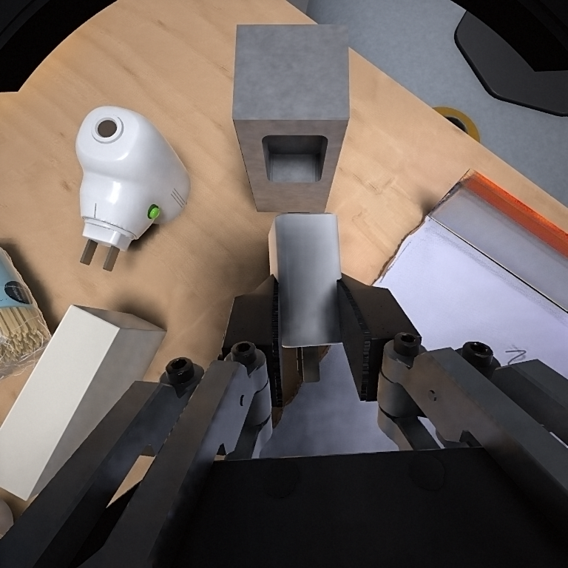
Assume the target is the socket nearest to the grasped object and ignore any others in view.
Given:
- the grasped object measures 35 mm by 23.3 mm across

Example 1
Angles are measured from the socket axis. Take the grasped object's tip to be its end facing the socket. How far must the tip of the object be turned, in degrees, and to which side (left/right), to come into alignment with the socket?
4 degrees, right
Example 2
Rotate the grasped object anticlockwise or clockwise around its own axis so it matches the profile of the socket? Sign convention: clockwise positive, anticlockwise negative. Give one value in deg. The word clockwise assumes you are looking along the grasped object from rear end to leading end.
-8
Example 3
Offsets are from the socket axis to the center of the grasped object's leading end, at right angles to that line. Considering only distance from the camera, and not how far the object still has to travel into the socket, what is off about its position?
It is too close to the camera
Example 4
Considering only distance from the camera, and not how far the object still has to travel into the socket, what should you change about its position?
Move it farther from the camera
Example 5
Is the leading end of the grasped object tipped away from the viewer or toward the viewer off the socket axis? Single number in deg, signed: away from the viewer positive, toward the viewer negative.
-5
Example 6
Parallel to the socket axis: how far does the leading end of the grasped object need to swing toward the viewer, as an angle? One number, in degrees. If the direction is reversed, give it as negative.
-5
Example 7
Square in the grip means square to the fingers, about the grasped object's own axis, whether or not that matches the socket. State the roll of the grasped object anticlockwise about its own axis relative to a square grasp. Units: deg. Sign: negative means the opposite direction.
-8
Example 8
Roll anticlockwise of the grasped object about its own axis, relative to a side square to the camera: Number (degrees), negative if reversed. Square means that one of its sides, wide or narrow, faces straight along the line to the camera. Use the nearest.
-11
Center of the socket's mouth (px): [294, 161]
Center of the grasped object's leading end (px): [299, 224]
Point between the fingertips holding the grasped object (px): [304, 277]
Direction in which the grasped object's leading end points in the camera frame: [-0.06, -1.00, 0.08]
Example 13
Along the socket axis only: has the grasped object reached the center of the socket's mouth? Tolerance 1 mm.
No
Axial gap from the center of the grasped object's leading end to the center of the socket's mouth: 29.1 mm
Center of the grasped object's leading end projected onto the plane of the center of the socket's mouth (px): [300, 158]
